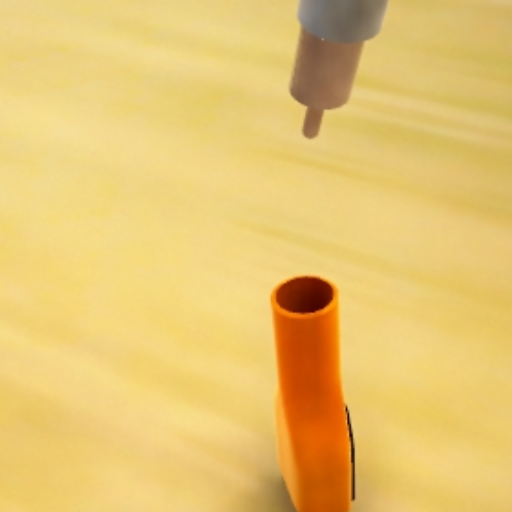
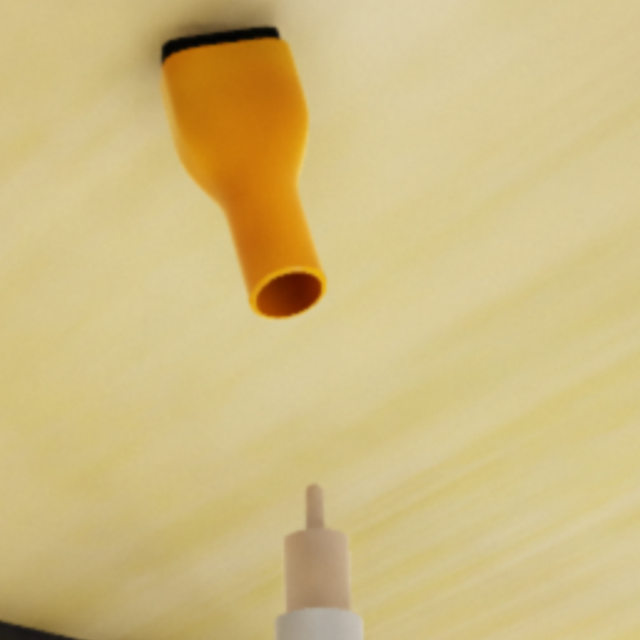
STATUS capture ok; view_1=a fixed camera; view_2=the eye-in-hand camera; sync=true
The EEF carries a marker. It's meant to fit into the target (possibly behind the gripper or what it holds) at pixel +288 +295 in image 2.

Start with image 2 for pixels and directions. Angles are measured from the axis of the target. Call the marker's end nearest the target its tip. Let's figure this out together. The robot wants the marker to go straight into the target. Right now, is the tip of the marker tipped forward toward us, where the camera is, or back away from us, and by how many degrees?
Forward toward us, 7 degrees.

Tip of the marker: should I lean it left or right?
Left.

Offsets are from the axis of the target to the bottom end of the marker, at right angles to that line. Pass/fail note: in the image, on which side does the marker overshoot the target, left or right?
Left
